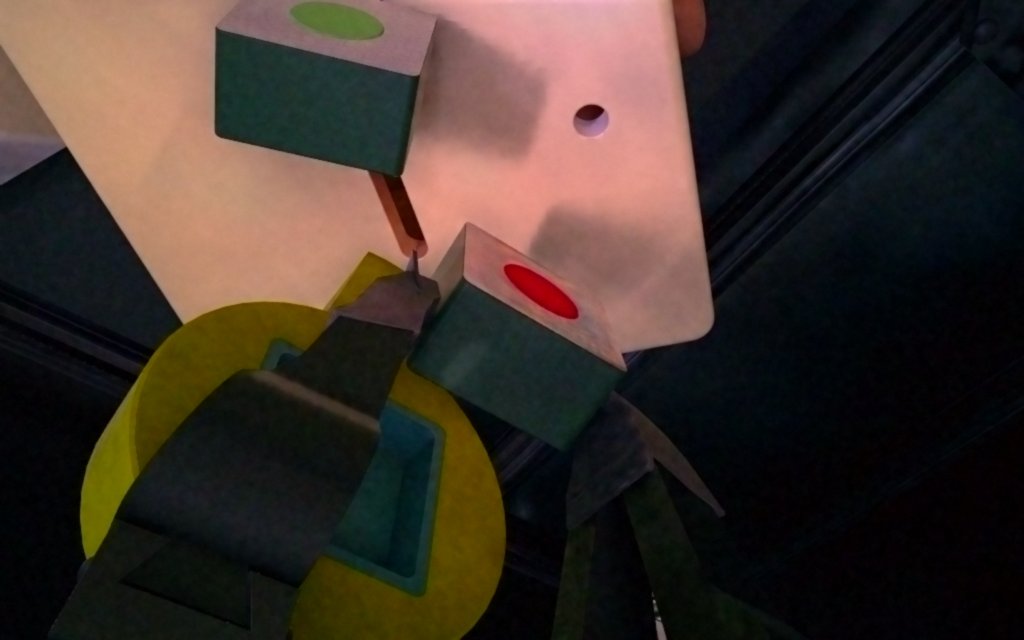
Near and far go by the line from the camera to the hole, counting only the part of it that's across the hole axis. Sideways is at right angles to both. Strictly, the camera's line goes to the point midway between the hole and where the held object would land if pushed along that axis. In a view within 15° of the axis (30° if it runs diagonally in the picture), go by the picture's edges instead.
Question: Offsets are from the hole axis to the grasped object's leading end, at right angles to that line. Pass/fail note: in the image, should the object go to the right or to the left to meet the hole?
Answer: To the left
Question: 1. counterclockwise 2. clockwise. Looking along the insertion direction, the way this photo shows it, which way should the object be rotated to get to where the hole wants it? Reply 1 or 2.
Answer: 1
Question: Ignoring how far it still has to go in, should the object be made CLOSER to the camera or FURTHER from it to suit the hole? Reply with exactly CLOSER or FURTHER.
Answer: CLOSER
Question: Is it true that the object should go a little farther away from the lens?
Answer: No
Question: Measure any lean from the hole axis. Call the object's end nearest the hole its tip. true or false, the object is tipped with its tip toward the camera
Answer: true
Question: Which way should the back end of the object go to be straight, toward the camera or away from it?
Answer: Toward the camera, by 11°.
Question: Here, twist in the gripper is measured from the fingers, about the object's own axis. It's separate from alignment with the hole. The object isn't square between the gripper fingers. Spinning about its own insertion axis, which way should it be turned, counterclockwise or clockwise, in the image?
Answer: counterclockwise
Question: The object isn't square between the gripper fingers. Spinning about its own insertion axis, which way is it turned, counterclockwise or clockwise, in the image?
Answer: clockwise
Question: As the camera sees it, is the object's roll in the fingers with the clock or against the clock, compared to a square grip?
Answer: with the clock
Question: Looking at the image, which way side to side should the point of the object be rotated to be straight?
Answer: Left
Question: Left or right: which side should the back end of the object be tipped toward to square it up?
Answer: Right
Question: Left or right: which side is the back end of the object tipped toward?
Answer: Left
